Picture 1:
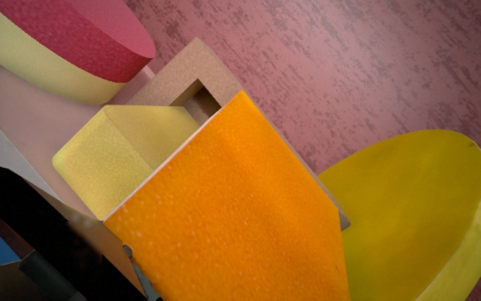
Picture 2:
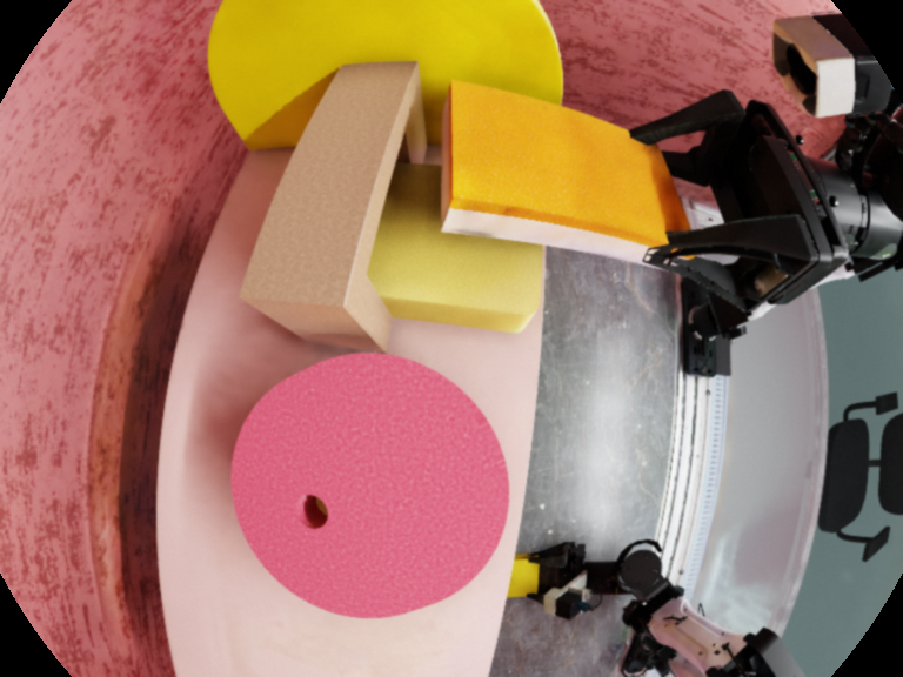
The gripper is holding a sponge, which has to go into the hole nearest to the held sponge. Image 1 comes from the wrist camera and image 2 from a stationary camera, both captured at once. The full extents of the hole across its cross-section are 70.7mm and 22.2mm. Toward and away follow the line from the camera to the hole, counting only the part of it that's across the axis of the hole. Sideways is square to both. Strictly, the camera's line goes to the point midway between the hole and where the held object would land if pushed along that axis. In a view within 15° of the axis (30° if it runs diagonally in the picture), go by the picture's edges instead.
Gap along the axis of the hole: 19.6 mm
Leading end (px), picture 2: (445,146)
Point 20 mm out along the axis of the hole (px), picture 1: (218,149)
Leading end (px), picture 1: (274,163)
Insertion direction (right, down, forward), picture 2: [-0.99, -0.11, 0.04]
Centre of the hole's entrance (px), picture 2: (391,207)
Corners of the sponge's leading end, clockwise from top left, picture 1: (207,118), (242,89), (339,208), (301,228)
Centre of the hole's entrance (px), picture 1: (225,144)
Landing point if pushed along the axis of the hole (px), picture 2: (396,144)
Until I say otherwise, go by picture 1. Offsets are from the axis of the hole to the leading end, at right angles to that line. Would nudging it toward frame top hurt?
No
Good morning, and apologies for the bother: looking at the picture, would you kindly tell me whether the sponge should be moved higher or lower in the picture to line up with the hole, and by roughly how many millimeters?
Higher, by 6.2 mm
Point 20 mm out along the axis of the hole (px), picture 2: (441,210)
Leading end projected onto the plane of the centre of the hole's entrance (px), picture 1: (274,156)
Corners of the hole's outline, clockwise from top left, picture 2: (405,129), (410,163), (380,297), (366,274)
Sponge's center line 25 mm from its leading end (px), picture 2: (506,156)
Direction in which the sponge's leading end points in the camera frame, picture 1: [0.22, -0.39, 0.90]
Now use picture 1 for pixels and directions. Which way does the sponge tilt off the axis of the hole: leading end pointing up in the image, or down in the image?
Up
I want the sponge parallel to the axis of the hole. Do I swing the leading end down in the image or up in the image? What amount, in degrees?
14° down
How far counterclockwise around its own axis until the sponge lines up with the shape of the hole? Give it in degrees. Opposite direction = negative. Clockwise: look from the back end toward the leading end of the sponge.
2
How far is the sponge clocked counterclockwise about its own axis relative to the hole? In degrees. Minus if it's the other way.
-2
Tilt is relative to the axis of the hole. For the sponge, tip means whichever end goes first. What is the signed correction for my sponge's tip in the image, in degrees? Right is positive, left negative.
-6°
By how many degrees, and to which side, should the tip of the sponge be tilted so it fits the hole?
6° to the left
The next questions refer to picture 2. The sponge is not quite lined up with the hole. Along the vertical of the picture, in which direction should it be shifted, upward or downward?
Downward
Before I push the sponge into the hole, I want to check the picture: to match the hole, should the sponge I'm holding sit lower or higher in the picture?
lower
